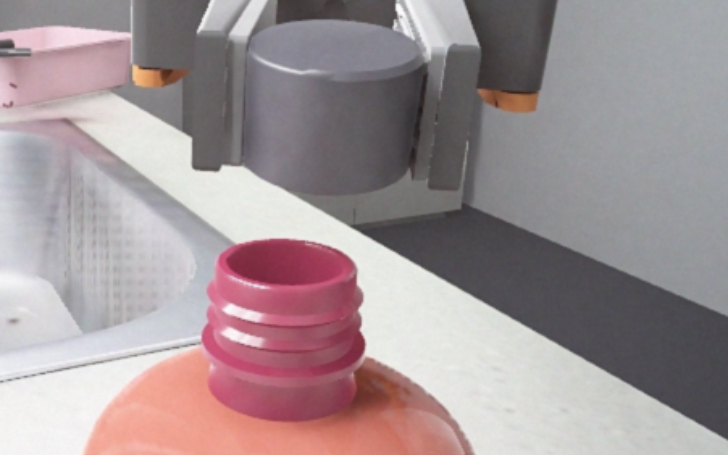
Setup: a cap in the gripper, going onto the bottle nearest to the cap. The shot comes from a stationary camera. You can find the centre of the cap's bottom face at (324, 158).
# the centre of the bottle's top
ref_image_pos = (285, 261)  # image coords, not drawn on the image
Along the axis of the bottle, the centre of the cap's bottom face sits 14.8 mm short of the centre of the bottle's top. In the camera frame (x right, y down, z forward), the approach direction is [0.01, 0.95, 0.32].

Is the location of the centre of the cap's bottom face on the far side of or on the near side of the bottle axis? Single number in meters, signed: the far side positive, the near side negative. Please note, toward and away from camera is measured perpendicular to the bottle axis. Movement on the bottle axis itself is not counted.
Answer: 0.0076
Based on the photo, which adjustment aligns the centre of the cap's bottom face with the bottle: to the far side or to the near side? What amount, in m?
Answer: near side, 0.0076 m
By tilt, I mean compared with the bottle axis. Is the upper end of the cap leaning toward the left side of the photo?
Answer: No
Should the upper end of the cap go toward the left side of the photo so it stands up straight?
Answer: Yes
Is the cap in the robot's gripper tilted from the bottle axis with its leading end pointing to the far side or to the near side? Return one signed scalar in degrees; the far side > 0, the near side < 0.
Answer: 10
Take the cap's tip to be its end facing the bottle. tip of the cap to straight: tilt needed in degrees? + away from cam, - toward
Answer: -10°
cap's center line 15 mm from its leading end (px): (332, 66)
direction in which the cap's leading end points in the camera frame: [0.01, 0.87, 0.49]
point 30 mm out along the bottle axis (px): (293, 68)
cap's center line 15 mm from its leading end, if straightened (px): (329, 62)
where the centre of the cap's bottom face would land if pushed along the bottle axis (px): (319, 246)
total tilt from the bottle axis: 11°
